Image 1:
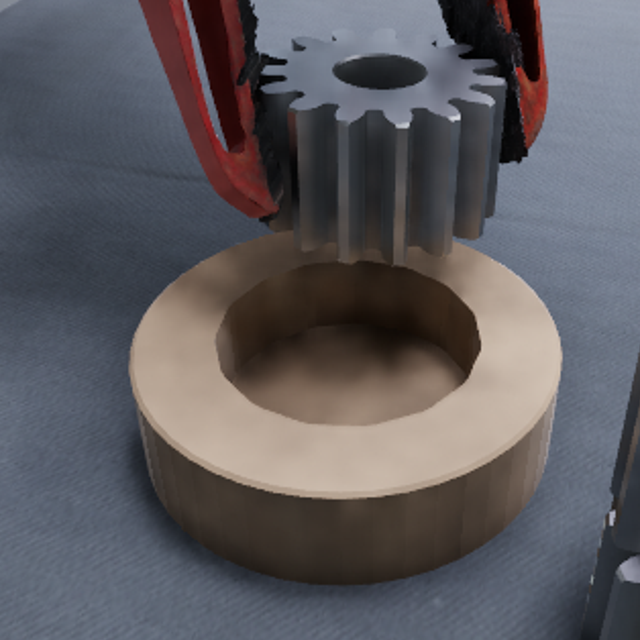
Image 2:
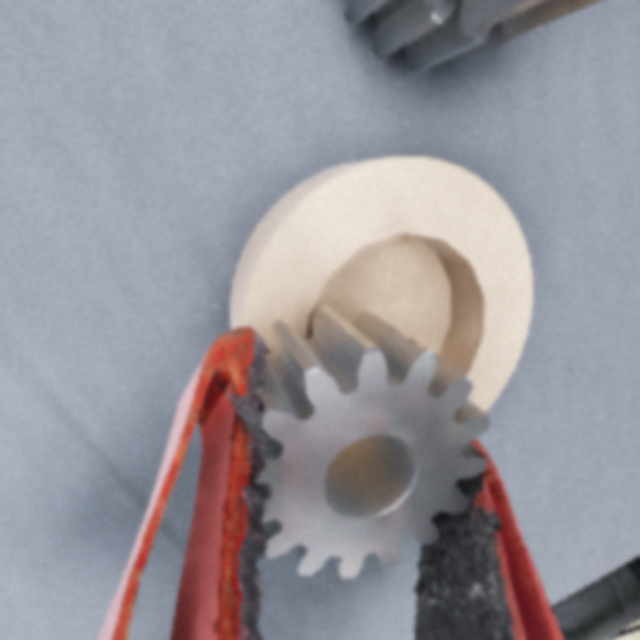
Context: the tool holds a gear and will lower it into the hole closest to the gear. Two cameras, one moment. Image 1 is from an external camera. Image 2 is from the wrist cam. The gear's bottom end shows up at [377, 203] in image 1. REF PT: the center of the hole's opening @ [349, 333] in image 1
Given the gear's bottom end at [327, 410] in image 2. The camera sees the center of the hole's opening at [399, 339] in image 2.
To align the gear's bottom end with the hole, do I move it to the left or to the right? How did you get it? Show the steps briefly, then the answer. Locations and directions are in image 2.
Leading end at [327, 410], hole at [399, 339]
Gap along the axis ≈ 12.3 mm
Pushed straight in, it lands at [311, 387]
Its miss has a component of 88.0 px to the left
Scale that way ≈ 4.15 px/mm
Offset = 88.0 / 4.15 = 21.2 mm
=> right
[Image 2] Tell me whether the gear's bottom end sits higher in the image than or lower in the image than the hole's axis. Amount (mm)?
9.2 mm lower
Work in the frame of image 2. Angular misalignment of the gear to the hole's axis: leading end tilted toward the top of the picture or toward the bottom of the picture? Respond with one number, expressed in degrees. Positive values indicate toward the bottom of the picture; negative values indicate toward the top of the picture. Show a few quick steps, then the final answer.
Leading end at [327, 410]
20 mm back along its center line: [360, 461]
If it were straight, that would be at [362, 460]
The difference has a component of 0.3 px toward the bottom of the picture
At about 5.1 px/mm, that's 0.3 / 5.1 = 0.1 mm
Its tail end leans asin(0.1 / 20) = 0° that way
=> 0
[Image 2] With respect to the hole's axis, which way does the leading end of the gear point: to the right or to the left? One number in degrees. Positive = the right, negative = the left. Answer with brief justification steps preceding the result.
Leading end at [327, 410]
20 mm back along its center line: [360, 461]
If it were straight, that would be at [362, 460]
The difference has a component of 2.2 px to the left
At about 5.73 px/mm, that's 2.2 / 5.73 = 0.4 mm
Its tail end leans asin(0.4 / 20) = 1° that way, so its leading end points to the right
=> 1
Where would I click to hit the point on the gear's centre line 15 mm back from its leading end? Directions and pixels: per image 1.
[379, 127]
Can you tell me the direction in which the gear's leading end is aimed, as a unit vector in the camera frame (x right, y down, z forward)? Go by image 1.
[-0.05, 0.82, 0.57]
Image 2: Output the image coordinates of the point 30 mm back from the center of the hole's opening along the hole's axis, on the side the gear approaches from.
[474, 388]
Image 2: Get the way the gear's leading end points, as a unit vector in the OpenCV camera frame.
[-0.28, -0.46, 0.84]
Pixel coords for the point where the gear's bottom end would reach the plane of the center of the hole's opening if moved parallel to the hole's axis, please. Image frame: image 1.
[377, 259]
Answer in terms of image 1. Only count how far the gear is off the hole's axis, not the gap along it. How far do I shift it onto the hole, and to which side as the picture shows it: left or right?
5.1 mm to the left
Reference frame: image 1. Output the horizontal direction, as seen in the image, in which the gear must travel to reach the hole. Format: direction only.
left
